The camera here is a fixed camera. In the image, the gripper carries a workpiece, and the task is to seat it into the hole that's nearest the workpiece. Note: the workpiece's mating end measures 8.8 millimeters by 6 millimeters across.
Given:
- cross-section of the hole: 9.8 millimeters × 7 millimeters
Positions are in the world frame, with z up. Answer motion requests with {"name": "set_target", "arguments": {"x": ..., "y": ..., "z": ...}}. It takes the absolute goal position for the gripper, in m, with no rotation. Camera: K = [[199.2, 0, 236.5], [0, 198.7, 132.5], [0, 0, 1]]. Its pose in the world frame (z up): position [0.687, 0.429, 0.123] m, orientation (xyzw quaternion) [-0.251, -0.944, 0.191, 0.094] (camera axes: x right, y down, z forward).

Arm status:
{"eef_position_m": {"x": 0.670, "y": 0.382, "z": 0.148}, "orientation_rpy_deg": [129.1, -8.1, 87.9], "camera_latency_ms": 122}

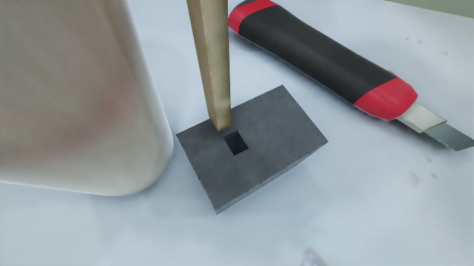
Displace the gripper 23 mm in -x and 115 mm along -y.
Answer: {"name": "set_target", "arguments": {"x": 0.647, "y": 0.267, "z": 0.148}}

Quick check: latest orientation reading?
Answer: [129.1, -8.1, 87.9]
